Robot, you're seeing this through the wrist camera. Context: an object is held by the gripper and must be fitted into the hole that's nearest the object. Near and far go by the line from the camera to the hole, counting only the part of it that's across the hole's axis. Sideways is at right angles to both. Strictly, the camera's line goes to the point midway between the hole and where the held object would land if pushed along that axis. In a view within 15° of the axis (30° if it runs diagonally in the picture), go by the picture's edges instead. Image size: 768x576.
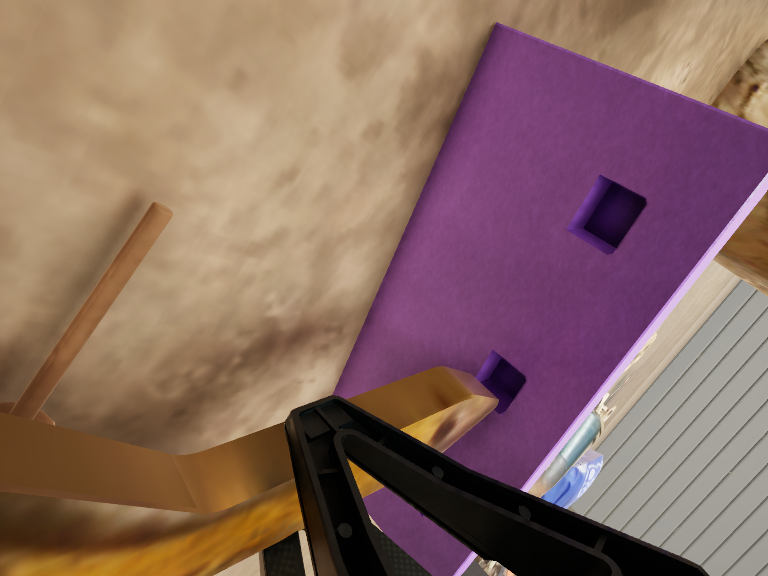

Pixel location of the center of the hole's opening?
[497, 383]

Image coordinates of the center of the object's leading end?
[485, 389]

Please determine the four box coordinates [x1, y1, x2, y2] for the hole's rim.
[469, 349, 528, 416]

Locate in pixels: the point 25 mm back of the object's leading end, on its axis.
[438, 411]

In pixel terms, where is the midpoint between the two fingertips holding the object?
[293, 460]

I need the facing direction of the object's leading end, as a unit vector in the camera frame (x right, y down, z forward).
[0.73, -0.13, 0.67]

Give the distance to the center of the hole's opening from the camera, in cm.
18.1 cm

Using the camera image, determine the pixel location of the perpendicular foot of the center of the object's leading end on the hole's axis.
[490, 386]

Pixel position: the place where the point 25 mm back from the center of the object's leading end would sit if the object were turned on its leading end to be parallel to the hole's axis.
[444, 411]

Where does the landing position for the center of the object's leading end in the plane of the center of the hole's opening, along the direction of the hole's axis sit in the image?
[492, 386]

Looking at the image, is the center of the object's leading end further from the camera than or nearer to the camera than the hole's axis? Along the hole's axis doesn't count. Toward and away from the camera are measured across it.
Further

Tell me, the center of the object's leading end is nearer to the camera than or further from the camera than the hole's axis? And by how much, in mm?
Further, 2.6 mm

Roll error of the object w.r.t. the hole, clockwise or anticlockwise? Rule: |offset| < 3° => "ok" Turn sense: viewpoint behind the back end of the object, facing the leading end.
ok

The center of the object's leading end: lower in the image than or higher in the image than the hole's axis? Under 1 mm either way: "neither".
neither

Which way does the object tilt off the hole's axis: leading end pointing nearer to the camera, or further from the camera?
Nearer

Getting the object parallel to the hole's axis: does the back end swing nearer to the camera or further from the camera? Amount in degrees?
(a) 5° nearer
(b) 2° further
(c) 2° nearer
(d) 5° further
a
